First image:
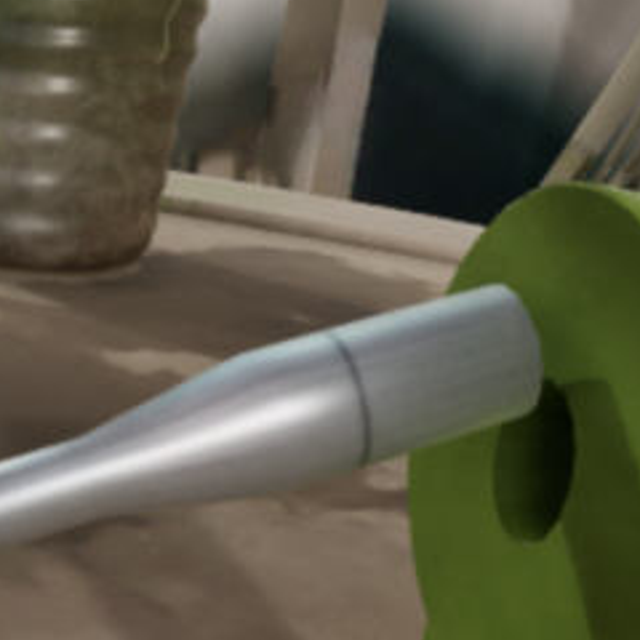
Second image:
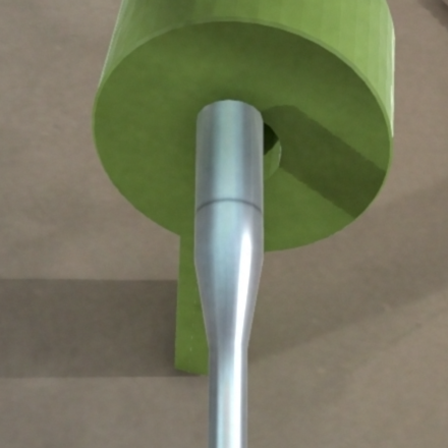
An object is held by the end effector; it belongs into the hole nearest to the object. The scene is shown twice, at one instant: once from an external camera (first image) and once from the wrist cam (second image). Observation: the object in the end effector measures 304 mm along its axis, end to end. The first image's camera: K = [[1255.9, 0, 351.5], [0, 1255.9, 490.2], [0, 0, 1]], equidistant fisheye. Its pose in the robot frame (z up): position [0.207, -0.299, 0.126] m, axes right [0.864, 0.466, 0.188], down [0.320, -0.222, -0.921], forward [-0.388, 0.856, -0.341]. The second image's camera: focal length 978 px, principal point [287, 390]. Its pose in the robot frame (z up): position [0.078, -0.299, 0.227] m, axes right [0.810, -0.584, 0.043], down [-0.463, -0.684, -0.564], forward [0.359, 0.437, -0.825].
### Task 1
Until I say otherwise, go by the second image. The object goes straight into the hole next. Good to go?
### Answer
Not yet. Tilt the object's tail end 7° to the left and 20° nearer to the camera, pivoting on its leading end. Shift the object 3 mm to the right and 12 mm further from the camera. Then push it straight in.
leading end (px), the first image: [510, 349]
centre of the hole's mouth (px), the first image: [531, 461]
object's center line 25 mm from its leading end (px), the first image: [304, 417]
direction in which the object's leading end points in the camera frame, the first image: [0.89, -0.32, 0.34]
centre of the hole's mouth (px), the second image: [241, 150]
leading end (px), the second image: [229, 120]
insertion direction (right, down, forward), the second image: [0.07, -0.82, 0.57]
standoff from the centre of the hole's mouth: 5 mm
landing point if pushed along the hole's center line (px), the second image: [232, 103]
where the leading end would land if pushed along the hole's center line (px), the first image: [548, 353]

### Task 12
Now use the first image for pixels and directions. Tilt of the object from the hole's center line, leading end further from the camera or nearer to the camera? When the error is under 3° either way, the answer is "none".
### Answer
none
